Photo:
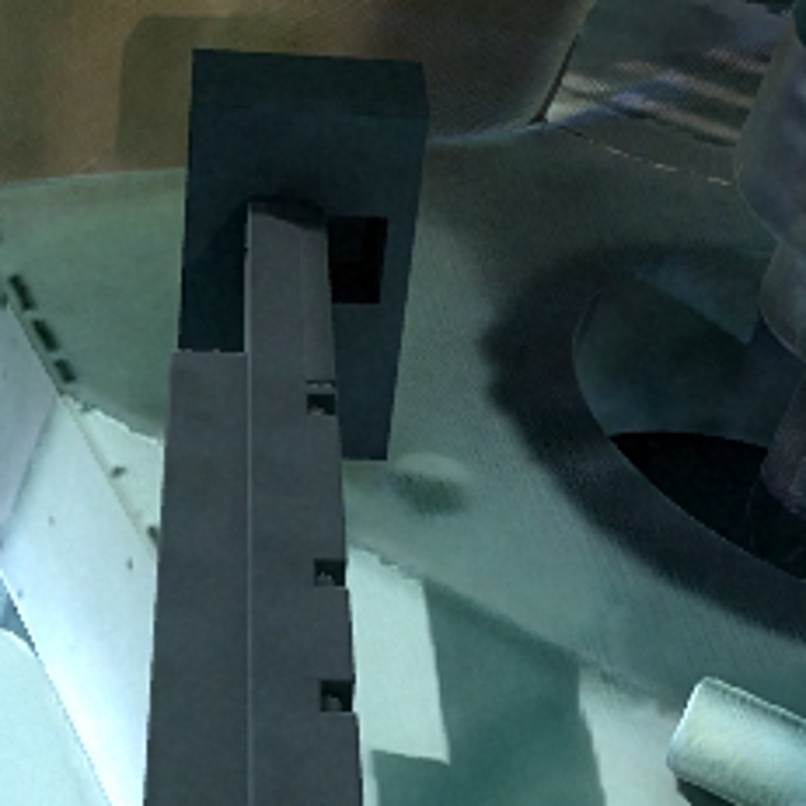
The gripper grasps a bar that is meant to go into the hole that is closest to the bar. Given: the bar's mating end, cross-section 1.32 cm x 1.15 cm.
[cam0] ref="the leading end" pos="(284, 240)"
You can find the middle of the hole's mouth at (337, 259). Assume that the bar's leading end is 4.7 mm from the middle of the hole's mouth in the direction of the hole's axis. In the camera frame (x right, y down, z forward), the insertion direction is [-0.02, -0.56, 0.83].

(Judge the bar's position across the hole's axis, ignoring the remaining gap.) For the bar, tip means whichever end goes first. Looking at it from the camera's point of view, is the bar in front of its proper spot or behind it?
front
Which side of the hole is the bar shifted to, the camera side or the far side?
The camera side, 7 mm.
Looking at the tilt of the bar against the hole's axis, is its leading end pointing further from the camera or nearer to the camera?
Further
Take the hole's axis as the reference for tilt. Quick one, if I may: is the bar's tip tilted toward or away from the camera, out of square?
Away
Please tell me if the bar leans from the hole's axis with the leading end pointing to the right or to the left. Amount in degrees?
0°
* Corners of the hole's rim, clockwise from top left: (295, 213), (389, 218), (378, 305), (287, 300)
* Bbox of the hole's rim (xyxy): [287, 213, 389, 305]
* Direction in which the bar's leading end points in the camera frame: [-0.02, -0.52, 0.86]
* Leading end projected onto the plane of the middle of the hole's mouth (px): (283, 224)
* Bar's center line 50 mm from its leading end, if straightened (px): (289, 443)
